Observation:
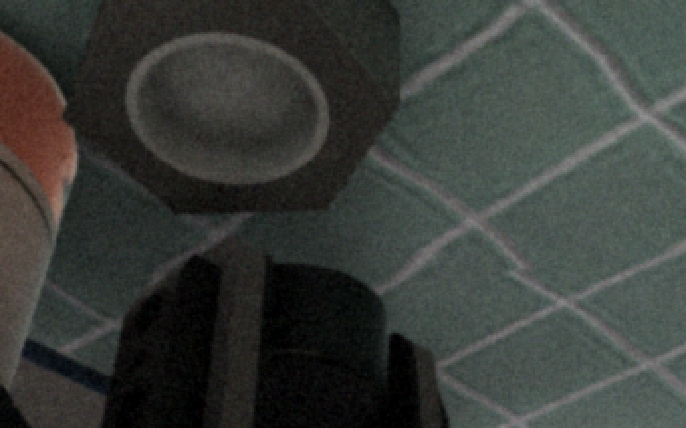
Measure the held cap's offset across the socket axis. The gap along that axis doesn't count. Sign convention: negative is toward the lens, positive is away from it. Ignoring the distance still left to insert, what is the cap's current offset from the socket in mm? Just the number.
19.0

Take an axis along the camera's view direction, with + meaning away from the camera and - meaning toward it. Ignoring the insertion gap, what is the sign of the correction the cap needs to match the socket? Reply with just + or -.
-

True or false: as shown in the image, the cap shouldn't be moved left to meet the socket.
False

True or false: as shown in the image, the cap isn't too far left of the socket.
True
